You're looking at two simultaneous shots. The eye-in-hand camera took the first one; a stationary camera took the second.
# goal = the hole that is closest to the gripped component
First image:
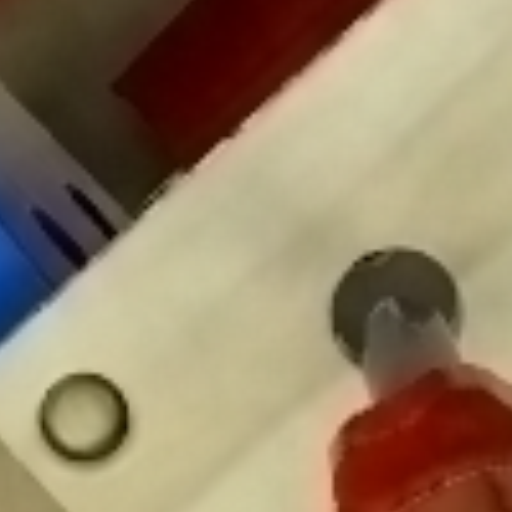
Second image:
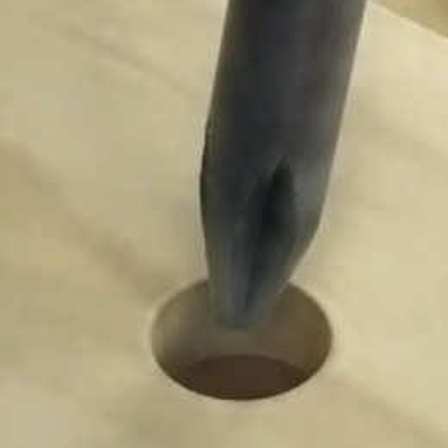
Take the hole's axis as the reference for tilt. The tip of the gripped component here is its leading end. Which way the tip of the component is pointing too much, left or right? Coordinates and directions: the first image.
It points too much to the left.
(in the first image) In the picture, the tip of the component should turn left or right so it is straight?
right
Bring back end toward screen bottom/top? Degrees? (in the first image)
Toward screen top, 9°
